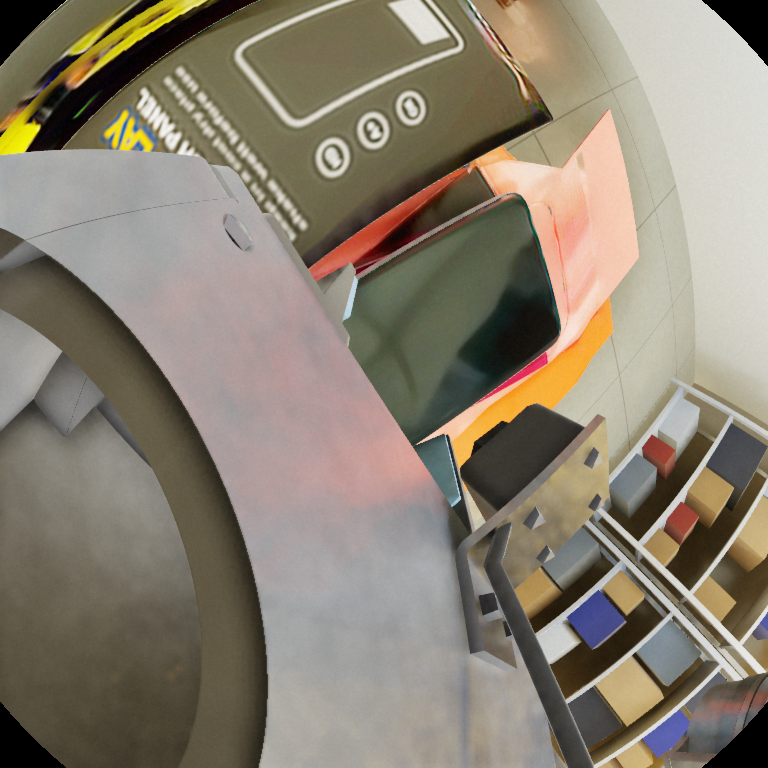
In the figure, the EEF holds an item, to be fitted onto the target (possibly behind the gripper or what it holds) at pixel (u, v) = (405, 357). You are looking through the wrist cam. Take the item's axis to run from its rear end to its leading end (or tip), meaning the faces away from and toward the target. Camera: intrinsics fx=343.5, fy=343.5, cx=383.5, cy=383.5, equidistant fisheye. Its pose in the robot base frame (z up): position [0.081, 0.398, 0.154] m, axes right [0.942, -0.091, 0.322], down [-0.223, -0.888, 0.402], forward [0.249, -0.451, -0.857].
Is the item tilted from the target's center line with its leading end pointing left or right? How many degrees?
Left, 2°
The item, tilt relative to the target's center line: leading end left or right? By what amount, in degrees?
Left, 2°
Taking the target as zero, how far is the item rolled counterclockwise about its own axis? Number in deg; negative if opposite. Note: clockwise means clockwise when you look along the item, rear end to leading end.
9
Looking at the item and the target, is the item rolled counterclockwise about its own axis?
Yes
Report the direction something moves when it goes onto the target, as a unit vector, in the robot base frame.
[0.00, 0.00, -1.00]
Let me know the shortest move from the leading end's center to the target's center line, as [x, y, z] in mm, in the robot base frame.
[1.3, -8.9, 0.0]
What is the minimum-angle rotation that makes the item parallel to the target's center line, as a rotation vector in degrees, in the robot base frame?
[3, -2, 0]
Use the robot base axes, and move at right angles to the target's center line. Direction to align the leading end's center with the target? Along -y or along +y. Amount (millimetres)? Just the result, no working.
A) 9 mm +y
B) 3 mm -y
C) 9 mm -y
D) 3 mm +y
C
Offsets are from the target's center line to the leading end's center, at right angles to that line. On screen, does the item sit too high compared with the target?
Yes
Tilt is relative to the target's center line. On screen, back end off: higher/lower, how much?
Higher, 3°
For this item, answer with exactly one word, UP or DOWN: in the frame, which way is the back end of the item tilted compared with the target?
UP
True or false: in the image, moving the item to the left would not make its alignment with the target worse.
False
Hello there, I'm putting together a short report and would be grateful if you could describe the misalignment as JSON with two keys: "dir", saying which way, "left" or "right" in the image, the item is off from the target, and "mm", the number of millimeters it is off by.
{"dir": "left", "mm": 2}
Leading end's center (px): (413, 349)
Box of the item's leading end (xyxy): [209, 194, 550, 494]
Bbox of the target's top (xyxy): [187, 210, 547, 500]
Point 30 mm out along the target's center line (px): (432, 381)
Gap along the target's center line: 15 mm
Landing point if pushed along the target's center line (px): (401, 340)
